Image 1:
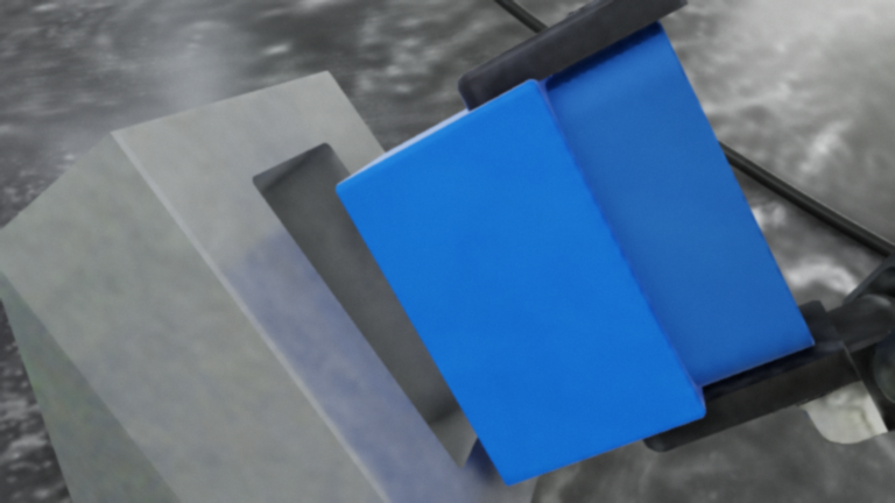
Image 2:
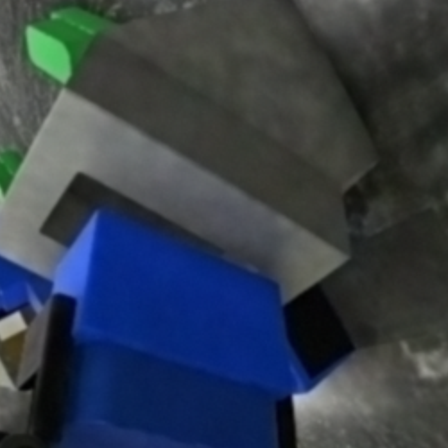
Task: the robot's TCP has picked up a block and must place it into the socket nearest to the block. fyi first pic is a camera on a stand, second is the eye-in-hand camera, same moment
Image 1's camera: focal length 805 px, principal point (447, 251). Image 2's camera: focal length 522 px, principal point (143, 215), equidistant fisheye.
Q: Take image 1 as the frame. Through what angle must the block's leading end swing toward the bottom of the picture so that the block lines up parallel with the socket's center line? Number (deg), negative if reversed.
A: 6

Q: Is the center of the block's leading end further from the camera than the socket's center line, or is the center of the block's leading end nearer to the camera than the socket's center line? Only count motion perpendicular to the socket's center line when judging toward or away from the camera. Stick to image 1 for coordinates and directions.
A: further

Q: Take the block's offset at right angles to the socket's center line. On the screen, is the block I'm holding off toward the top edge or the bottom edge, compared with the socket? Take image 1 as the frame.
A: bottom

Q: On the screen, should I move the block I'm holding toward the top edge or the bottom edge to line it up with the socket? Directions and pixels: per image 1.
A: top

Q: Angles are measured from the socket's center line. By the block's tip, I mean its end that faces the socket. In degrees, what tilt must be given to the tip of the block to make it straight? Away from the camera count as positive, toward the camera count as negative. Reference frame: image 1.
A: +5°

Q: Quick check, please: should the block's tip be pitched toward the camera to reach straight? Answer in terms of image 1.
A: No
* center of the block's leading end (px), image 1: (443, 311)
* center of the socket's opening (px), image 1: (389, 294)
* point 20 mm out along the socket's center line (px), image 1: (470, 244)
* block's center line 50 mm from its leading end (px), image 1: (688, 200)
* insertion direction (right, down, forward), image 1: [-0.78, 0.48, 0.41]
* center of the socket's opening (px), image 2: (147, 251)
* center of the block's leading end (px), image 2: (169, 277)
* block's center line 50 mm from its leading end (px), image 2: (165, 430)
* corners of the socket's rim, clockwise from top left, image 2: (78, 170), (260, 270), (201, 314), (37, 232)
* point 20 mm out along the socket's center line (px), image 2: (135, 302)
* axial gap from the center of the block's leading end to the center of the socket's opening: 7 mm
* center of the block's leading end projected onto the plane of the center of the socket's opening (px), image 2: (172, 260)
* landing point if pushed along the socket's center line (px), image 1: (417, 326)
